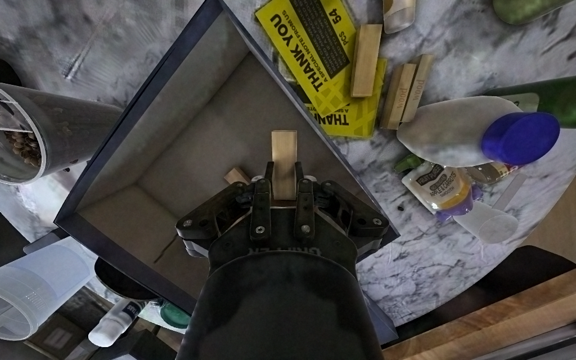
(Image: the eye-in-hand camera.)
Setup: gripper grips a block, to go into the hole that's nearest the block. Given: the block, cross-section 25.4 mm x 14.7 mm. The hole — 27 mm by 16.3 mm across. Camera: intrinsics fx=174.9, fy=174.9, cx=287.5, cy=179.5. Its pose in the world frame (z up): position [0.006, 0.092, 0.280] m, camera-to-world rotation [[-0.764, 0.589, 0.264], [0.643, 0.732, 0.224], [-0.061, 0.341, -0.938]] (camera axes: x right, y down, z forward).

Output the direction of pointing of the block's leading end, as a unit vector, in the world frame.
[0.64, 0.77, 0.01]

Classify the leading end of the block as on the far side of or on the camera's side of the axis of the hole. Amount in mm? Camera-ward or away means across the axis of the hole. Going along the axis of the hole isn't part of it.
Unclear from this view: probably between 11.0 mm to the camera's side and 1.0 mm to the far side. A closer look or another angle would help.

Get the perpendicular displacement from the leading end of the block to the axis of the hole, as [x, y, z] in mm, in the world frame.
[-4.3, 3.7, -5.5]

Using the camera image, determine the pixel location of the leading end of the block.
(285, 197)

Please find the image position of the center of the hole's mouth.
(290, 198)

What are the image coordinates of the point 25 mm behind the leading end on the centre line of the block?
(285, 177)

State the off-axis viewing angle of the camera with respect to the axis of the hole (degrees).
64

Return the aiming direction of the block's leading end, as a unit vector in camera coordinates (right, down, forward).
[0.01, 0.94, 0.33]

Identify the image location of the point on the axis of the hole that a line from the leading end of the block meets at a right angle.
(290, 195)

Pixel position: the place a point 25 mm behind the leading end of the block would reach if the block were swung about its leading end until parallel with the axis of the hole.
(285, 177)

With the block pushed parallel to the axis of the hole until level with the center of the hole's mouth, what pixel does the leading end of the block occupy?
(285, 199)
